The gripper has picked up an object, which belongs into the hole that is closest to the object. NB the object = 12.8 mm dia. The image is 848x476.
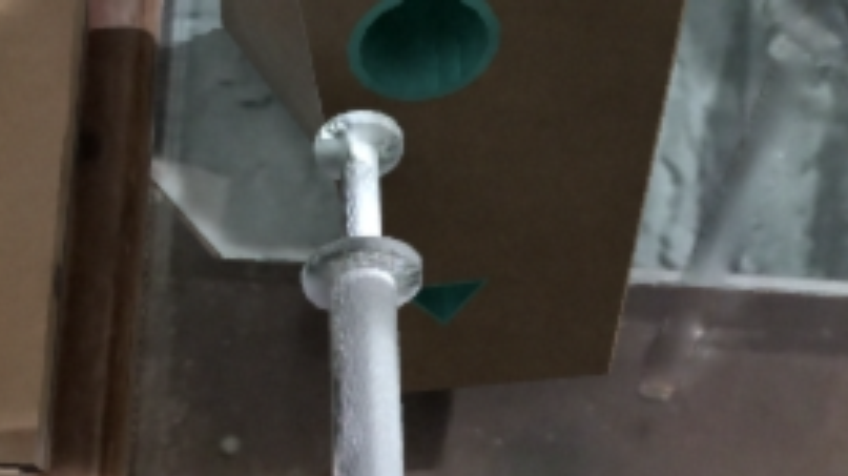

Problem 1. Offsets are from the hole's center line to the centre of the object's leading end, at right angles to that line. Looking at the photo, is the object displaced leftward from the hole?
Yes

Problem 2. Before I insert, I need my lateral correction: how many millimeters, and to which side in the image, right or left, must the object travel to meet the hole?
7.8 mm, right
